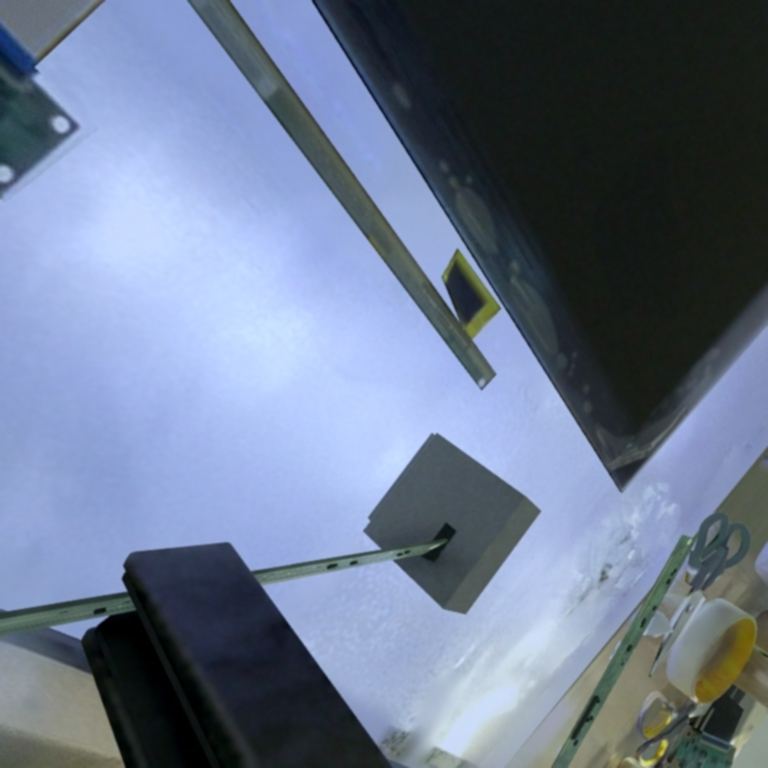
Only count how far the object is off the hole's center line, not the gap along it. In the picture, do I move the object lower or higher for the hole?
Move it higher in the picture.
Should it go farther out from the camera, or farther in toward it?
Farther out from the camera, 0.8 mm.
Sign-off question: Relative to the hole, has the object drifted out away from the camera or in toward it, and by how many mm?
In toward the camera, 0.8 mm
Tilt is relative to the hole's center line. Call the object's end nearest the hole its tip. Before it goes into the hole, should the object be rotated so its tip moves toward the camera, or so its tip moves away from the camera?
It should be rotated so its tip moves away from the camera.
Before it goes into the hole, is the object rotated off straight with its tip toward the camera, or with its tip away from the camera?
It's rotated with its tip toward the camera.
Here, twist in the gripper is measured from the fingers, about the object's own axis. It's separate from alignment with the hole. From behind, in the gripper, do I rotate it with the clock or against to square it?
against
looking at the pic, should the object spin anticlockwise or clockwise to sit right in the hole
anticlockwise
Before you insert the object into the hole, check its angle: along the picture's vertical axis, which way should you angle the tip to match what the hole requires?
Down
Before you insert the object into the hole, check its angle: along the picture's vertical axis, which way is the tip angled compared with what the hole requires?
Up
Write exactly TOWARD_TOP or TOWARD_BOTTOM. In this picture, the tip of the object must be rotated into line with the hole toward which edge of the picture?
TOWARD_BOTTOM
